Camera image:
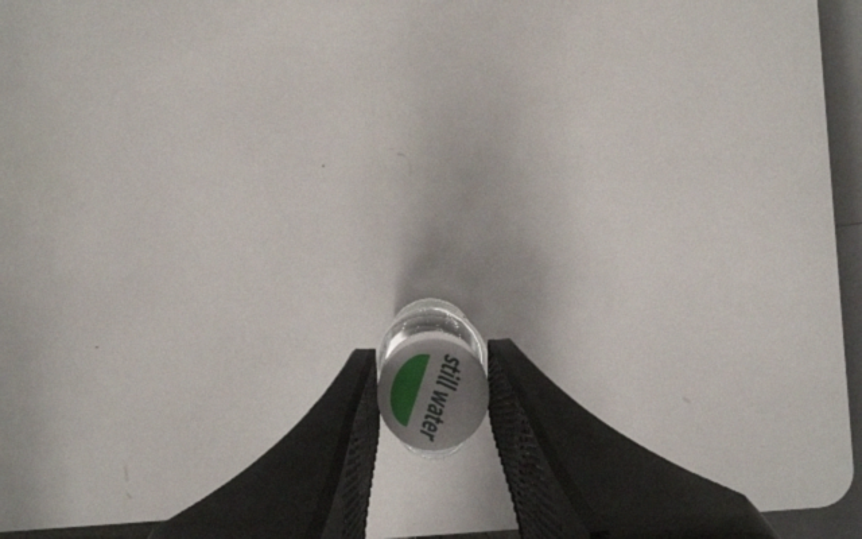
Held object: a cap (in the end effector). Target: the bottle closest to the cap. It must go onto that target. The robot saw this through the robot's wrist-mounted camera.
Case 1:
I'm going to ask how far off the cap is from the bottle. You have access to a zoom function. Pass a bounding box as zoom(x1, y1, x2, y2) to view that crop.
zoom(300, 249, 590, 539)
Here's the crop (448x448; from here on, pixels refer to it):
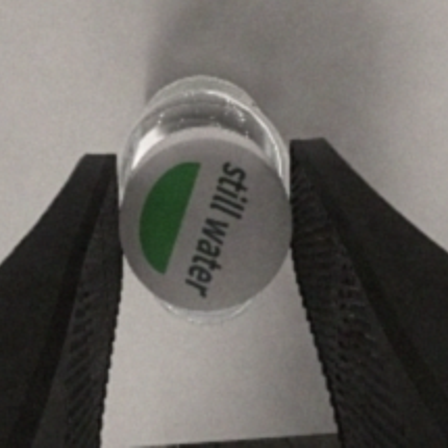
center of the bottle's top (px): [206, 266]
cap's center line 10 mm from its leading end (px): [205, 223]
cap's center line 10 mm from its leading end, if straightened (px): [205, 221]
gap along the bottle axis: 11.6 mm
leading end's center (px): [205, 207]
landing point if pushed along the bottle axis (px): [204, 193]
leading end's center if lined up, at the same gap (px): [207, 287]
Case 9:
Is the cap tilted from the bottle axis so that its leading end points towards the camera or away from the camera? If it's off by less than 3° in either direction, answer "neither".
neither
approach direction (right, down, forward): [-0.01, 0.01, 1.00]
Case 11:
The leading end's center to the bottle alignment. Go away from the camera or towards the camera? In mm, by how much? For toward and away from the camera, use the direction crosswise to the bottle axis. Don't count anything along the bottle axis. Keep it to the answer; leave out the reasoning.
away, 15.4 mm
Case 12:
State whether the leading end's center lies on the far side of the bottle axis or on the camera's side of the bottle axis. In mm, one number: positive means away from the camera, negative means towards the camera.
-15.4
